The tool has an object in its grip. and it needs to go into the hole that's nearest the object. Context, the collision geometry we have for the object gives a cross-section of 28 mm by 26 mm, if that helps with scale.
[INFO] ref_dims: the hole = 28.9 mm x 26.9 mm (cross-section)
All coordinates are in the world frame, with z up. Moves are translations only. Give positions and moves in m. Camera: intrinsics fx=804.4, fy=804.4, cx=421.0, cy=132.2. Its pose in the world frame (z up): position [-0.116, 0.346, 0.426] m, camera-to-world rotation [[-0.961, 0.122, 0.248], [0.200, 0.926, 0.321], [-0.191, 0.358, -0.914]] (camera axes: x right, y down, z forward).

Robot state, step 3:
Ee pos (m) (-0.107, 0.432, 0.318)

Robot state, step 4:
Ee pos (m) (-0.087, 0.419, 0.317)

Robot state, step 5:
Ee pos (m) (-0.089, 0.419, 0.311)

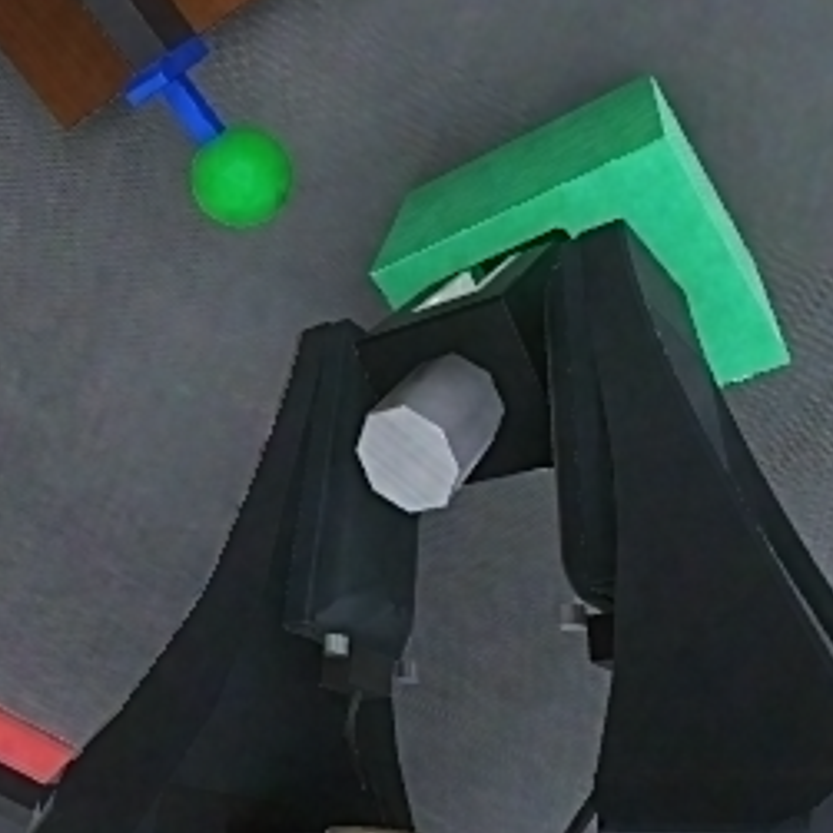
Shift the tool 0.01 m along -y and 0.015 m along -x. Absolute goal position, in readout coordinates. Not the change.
(-0.104, 0.409, 0.311)
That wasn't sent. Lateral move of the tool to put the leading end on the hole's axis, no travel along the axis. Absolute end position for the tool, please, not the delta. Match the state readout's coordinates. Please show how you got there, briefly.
Now at (-0.089, 0.419, 0.311)
Move by (-0.001, 0.003, 0.000)
x: -0.089 - 0.001 = -0.090
y: 0.419 + 0.003 = 0.422
z: 0.311 + 0.000 = 0.311
Final answer: (-0.090, 0.422, 0.311)
